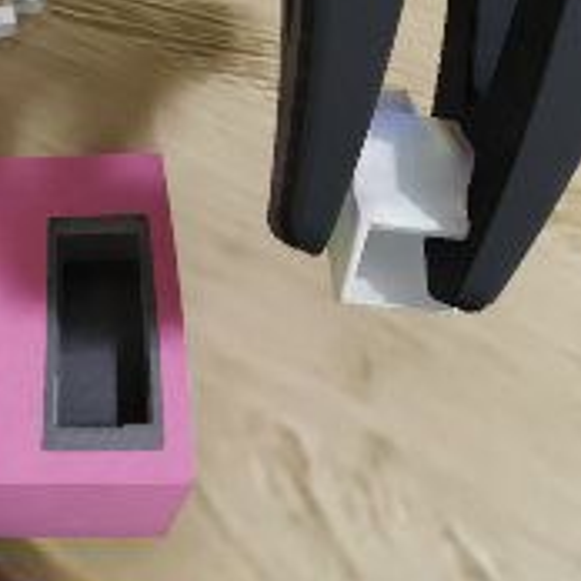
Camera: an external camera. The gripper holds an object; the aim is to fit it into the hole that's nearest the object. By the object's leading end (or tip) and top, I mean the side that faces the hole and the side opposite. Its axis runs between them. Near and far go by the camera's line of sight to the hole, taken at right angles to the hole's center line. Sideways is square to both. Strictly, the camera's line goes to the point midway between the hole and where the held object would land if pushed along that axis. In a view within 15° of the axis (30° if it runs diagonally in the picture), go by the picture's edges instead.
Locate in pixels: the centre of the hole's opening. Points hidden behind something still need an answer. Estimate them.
(102, 321)
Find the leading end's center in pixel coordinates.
(372, 214)
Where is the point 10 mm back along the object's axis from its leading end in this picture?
(395, 108)
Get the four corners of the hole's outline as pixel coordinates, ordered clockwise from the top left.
(57, 234), (140, 232), (153, 424), (53, 426)
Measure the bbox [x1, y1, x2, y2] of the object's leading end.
[306, 141, 455, 319]
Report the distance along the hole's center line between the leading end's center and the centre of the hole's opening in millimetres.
27.0 mm
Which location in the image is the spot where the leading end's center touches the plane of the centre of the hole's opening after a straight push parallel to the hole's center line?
(299, 359)
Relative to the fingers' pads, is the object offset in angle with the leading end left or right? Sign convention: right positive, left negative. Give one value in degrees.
8
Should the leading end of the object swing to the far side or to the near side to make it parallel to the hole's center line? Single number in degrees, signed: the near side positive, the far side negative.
-17
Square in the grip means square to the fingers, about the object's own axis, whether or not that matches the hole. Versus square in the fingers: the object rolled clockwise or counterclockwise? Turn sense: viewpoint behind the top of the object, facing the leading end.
Counterclockwise
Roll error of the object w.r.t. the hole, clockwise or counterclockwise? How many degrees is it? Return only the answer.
Clockwise, 13 deg
